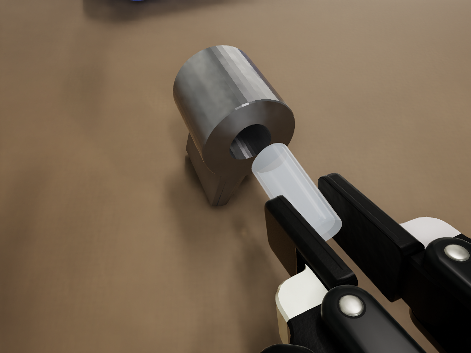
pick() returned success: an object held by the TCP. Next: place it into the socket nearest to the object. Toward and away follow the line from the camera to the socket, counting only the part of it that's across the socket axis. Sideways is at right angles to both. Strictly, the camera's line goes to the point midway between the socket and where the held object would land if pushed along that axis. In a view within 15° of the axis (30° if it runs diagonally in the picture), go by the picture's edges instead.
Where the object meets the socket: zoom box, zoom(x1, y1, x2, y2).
zoom(120, 70, 350, 300)
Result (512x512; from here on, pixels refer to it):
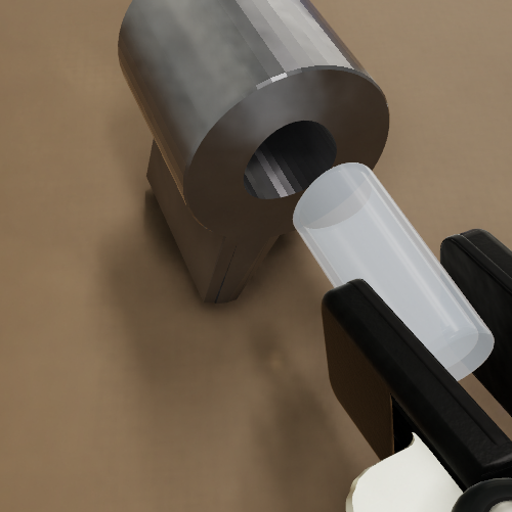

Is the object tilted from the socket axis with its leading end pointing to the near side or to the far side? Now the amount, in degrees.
0 deg

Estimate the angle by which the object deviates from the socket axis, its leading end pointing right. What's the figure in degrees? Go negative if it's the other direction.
-1

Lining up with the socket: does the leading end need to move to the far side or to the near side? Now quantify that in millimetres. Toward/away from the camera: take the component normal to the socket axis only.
Far side, 1.0 mm

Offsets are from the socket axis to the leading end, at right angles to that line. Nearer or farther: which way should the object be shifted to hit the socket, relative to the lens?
Farther
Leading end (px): (335, 199)
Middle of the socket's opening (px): (291, 162)
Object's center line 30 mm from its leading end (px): (434, 342)
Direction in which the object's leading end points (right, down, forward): [-0.40, -0.70, 0.59]
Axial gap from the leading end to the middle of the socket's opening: 12.5 mm
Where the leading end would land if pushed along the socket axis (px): (303, 150)
